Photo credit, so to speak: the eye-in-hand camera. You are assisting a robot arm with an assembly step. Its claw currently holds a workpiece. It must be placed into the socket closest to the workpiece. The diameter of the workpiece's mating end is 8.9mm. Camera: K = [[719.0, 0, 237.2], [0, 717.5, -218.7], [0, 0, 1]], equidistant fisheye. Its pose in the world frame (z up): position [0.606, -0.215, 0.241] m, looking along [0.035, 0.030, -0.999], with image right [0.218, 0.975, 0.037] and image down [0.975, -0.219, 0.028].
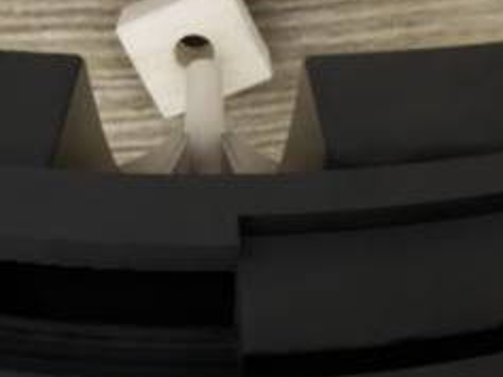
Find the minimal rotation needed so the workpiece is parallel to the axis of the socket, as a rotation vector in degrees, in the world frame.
[-5, -21, 0]

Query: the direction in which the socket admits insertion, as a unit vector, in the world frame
[0.00, 0.00, -1.00]

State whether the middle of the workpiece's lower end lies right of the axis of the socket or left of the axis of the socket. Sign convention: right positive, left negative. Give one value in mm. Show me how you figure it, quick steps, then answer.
Leading end at [204, 69], socket at [194, 53]
Gap along the axis ≈ 2.4 mm
Pushed straight in, it lands at [204, 65]
Its miss has a component of 10.4 px right
Scale that way ≈ 4.07 px/mm
Offset = 10.4 / 4.07 = 2.6 mm
Answer: 2.6

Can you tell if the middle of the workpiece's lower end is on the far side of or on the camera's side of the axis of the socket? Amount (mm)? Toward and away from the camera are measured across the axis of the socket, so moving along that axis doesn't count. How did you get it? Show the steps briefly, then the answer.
Leading end at [204, 69], socket at [194, 53]
Gap along the axis ≈ 2.4 mm
Pushed straight in, it lands at [204, 65]
Its miss has a component of 12.2 px away from the camera
Scale that way ≈ 3.62 px/mm
Offset = 12.2 / 3.62 = 3.4 mm
Answer: Far side, 3.4 mm

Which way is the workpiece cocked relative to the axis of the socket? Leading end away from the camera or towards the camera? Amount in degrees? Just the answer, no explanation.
Towards, 21°

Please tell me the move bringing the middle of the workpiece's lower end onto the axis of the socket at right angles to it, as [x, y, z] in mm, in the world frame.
[-3.9, -1.6, 0.0]

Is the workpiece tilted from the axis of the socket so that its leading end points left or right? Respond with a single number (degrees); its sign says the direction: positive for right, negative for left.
-1

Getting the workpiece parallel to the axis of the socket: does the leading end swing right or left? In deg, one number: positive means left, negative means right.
-1

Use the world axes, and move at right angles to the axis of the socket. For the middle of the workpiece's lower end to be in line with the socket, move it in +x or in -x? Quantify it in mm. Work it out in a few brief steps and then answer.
Move right ≈ -2.6 mm, along [0.26, 0.97, 0.00]
Move away from the camera ≈ -3.4 mm, along [0.97, -0.26, 0.00]
x: -2.6 × 0.26 + -3.4 × 0.97 = -4.0 mm
Answer: -x, 4.0 mm
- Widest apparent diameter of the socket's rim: 40 px
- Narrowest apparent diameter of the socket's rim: 35 px
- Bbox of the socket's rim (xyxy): [174, 35, 214, 70]
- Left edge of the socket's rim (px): [174, 52]
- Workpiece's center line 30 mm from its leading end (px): [203, 166]
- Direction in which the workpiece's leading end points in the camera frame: [-0.03, -0.39, 0.92]
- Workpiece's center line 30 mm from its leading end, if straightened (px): [203, 128]
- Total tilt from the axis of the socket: 22°
